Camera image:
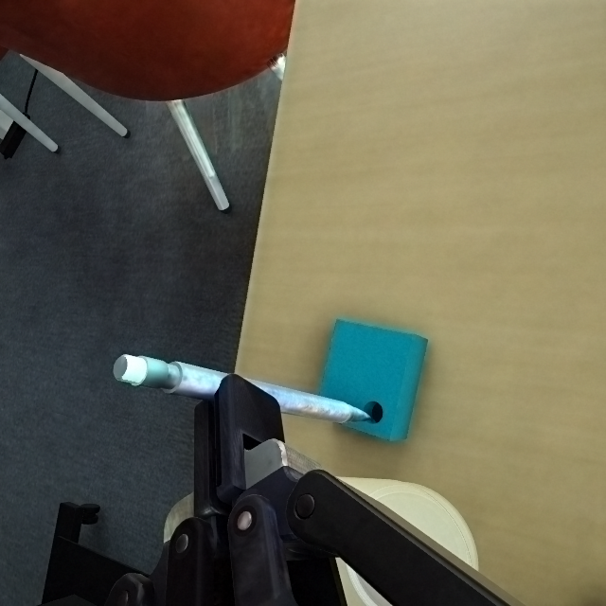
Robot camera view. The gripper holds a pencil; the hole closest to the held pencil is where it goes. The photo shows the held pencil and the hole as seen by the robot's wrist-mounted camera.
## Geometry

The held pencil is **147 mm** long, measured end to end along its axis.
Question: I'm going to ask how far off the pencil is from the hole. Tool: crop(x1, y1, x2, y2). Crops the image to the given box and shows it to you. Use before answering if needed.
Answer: crop(300, 360, 400, 460)
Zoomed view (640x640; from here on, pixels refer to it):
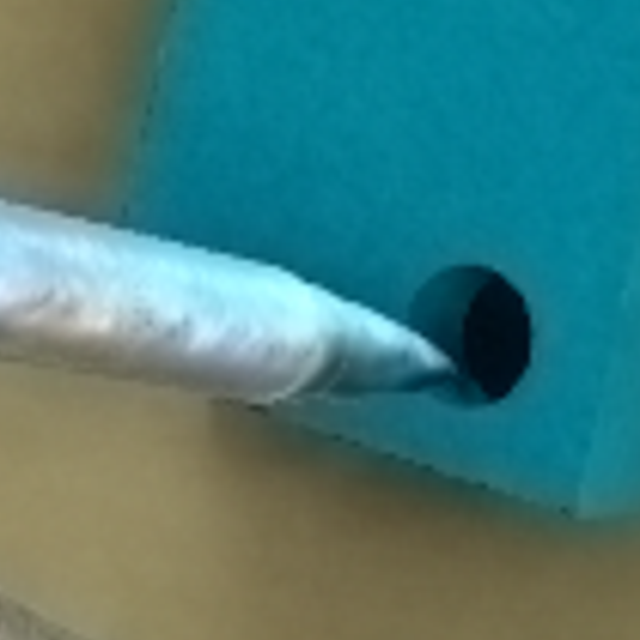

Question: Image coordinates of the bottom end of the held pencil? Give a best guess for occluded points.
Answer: (454, 373)

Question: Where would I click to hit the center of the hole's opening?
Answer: (467, 336)

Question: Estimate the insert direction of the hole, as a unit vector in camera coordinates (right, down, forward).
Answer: [0.52, 0.19, 0.83]

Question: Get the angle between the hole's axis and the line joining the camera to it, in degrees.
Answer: 24 degrees

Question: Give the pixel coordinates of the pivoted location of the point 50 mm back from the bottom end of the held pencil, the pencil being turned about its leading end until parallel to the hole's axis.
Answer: (115, 368)

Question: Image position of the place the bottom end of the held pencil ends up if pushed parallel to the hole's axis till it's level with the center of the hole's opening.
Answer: (462, 374)

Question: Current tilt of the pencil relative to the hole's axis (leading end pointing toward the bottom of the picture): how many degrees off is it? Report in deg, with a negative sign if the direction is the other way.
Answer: 5

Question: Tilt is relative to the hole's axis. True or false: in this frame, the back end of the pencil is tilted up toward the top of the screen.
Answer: True
